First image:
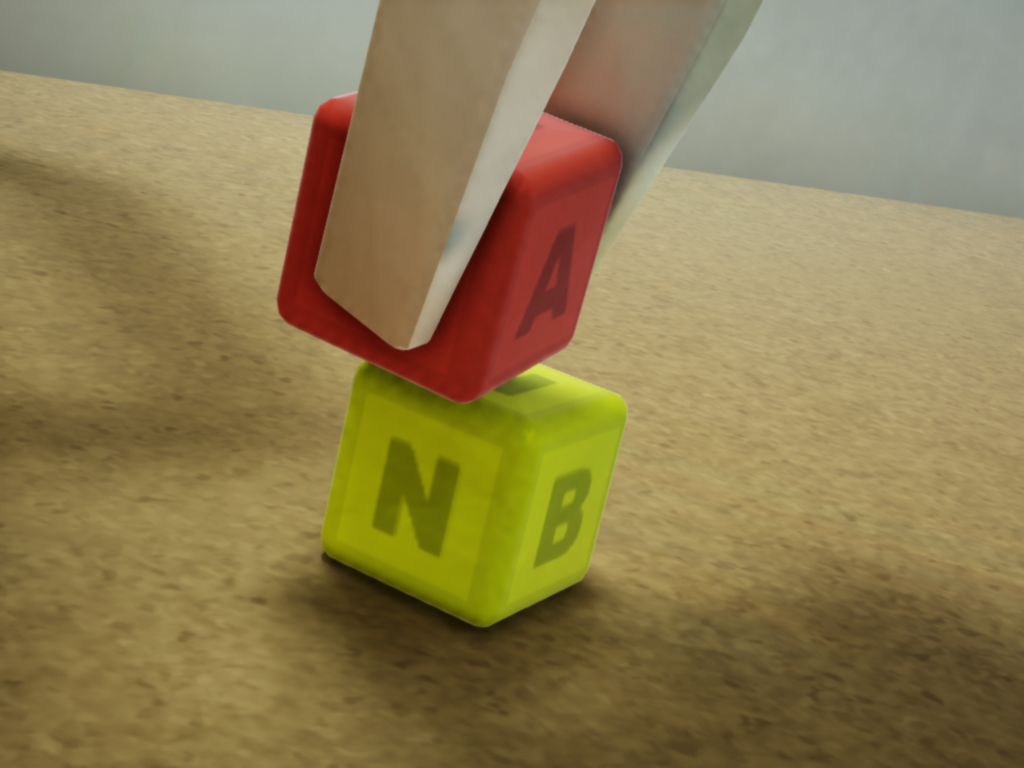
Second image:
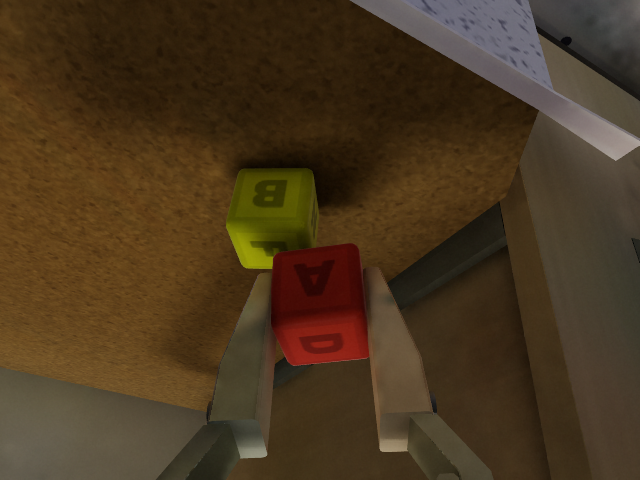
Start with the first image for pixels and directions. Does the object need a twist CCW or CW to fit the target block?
It needs a 5° twist CW.
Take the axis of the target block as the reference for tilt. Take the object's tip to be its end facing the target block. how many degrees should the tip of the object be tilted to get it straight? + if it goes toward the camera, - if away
+8°
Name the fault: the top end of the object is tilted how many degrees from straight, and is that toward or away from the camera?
8 degrees toward the camera
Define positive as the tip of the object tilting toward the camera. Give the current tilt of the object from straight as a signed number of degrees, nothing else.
-8
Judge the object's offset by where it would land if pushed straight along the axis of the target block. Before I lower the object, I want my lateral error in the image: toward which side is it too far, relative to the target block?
The left.
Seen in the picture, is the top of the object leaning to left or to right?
right
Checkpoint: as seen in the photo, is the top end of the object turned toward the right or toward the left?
right
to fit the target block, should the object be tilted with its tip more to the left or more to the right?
right
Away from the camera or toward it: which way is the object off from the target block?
toward
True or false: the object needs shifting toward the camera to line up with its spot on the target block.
False
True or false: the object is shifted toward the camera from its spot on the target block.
True
